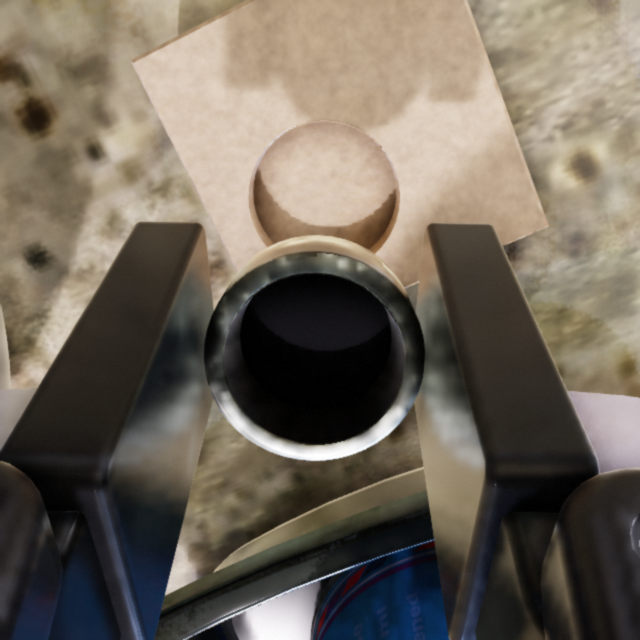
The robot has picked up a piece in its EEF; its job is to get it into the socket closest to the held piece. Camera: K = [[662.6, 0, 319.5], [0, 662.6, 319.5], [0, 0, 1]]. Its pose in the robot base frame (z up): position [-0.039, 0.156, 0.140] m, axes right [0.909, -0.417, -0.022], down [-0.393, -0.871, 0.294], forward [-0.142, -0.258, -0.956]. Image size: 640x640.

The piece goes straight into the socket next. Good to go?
Not yet. Move the piece 12 mm up in the image. Then slide it straight in.

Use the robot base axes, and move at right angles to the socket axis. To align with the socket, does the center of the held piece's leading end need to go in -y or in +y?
+y

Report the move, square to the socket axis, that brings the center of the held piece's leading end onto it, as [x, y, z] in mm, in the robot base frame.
[5.5, 11.0, 0.0]

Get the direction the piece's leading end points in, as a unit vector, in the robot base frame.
[-0.01, 0.00, -1.00]

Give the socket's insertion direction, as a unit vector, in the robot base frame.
[0.00, 0.00, -1.00]

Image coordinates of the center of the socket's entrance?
[324, 199]

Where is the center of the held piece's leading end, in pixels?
[316, 331]

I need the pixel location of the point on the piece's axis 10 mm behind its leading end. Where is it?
[314, 359]

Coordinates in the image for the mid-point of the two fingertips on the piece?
[316, 303]

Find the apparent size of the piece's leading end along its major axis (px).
195 px

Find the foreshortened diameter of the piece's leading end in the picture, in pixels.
185 px

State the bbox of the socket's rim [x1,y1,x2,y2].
[248, 120, 399, 273]

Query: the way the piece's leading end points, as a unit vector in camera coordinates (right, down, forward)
[0.01, -0.29, 0.96]

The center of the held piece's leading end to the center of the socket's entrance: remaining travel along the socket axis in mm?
Hard to tell when looking along the axis: probably 25 to 37 mm. A side view would settle it.

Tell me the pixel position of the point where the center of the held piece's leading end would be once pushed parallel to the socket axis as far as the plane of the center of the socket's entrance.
[321, 273]
